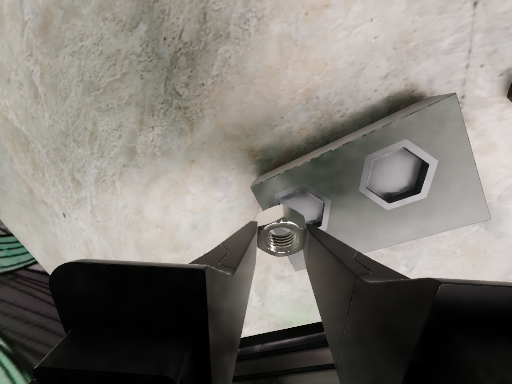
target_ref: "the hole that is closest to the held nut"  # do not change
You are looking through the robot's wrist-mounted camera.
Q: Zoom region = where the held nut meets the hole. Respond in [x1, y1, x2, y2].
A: [220, 150, 370, 300]
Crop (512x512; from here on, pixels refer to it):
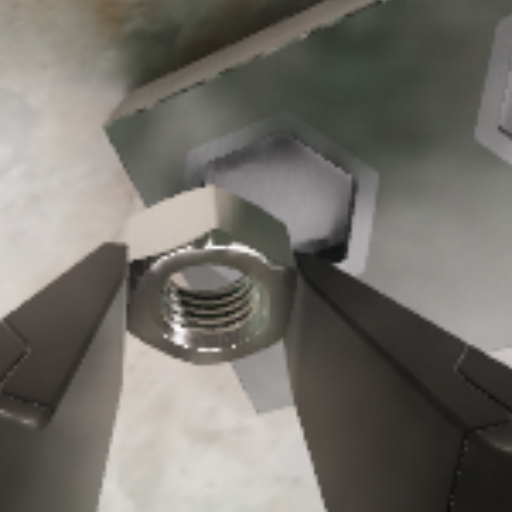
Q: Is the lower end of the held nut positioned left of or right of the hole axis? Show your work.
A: Leading end at (204, 250), hole at (275, 212)
Gap along the axis ≈ 23.5 mm
Pushed straight in, it lands at (218, 191)
Its miss has a component of 59.1 px left
Scale that way ≈ 5.44 px/mm
Offset = 59.1 / 5.44 = 10.9 mm
So: Left
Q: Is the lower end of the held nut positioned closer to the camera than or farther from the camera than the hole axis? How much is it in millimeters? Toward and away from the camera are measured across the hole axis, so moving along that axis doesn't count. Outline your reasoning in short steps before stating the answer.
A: Leading end at (204, 250), hole at (275, 212)
Gap along the axis ≈ 23.5 mm
Pushed straight in, it lands at (218, 191)
Its miss has a component of 12.4 px closer to the camera
Scale that way ≈ 4.87 px/mm
Offset = 12.4 / 4.87 = 2.5 mm
So: 2.5 mm closer
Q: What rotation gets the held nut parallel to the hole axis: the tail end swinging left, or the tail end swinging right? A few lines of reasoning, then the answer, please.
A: Leading end at (204, 250)
10 mm back along its center line: (208, 295)
If it were straight, that would be at (197, 283)
The difference has a component of 12.3 px right
At about 6.98 px/mm, that's 12.3 / 6.98 = 1.8 mm
Its tail end leans asin(1.8 / 10) = 10° that way, so its leading end points left
So: Left
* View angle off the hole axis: 25°
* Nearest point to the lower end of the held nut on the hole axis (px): (272, 276)
